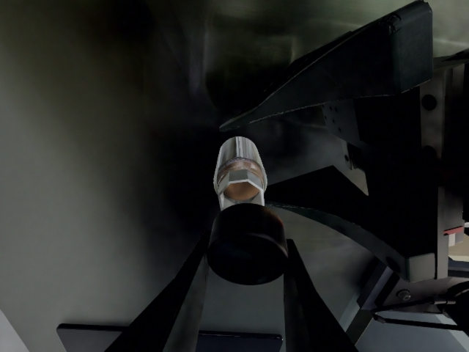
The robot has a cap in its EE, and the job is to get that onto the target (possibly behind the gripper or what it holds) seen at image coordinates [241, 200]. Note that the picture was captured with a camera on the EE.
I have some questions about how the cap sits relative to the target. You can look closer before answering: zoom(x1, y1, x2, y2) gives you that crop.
zoom(180, 130, 310, 260)
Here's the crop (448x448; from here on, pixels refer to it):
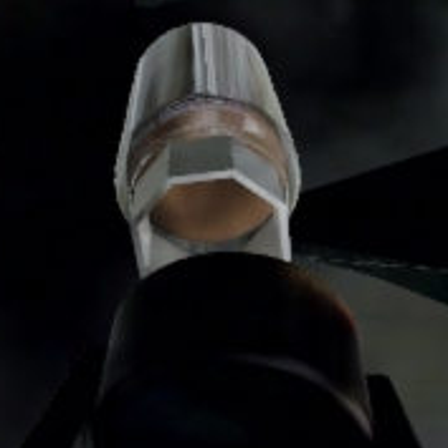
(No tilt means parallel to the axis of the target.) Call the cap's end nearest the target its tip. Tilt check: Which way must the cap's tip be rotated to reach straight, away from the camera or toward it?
The tip must be rotated 5.9° away from the camera.
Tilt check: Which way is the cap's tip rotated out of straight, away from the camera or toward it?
The tip is rotated 5.9° toward the camera.
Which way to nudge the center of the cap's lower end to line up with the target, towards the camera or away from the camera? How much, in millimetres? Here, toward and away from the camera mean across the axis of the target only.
towards, 1.2 mm
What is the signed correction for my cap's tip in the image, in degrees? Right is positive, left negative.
-5.0°
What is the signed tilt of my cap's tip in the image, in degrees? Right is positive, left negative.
5.0°
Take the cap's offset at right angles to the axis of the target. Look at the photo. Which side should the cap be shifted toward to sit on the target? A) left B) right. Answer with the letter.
A
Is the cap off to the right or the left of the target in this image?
The right
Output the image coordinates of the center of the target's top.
[210, 241]
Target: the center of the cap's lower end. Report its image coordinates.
[233, 344]
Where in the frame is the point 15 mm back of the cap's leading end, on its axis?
[231, 430]
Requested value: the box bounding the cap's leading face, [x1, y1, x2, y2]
[112, 250, 358, 423]
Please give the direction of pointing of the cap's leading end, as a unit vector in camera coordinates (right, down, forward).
[0.07, -0.52, 0.85]
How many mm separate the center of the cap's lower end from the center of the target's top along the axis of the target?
27.9 mm
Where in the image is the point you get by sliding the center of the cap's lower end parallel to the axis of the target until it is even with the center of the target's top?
[223, 245]
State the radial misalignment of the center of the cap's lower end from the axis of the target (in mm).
2.7 mm
